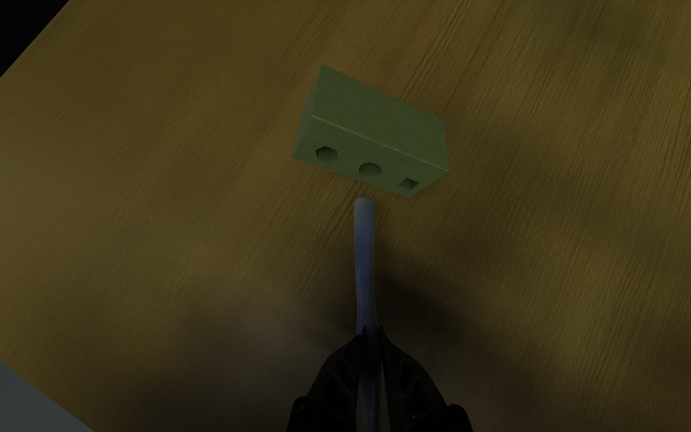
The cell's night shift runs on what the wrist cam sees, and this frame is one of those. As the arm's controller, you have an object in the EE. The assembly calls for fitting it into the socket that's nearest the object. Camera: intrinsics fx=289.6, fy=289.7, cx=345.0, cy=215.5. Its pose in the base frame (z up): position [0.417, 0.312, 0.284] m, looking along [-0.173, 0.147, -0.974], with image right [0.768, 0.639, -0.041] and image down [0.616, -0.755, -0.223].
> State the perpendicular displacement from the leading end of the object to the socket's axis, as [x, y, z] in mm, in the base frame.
[1.0, 3.8, 9.8]
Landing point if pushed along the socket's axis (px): x=365, y=177
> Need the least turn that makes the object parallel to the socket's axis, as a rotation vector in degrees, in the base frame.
[0, -1, -5]
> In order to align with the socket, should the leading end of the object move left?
No
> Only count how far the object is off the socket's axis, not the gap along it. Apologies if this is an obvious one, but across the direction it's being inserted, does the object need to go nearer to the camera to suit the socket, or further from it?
nearer
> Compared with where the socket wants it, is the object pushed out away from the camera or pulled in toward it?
Pushed out
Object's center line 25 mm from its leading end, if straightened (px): x=361, y=230
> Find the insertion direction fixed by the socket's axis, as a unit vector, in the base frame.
[-0.55, 0.79, -0.25]
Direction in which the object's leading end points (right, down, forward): [0.01, -0.89, 0.45]
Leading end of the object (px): x=363, y=199
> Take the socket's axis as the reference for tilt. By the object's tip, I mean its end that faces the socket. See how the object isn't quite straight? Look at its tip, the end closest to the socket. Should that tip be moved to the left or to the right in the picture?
Right
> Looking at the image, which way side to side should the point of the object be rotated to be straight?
Right
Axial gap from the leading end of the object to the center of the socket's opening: 19.5 mm
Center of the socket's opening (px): x=369, y=170
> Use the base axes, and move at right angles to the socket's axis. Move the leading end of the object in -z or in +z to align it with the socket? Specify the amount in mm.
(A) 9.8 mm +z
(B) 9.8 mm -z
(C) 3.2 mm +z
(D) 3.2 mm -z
A
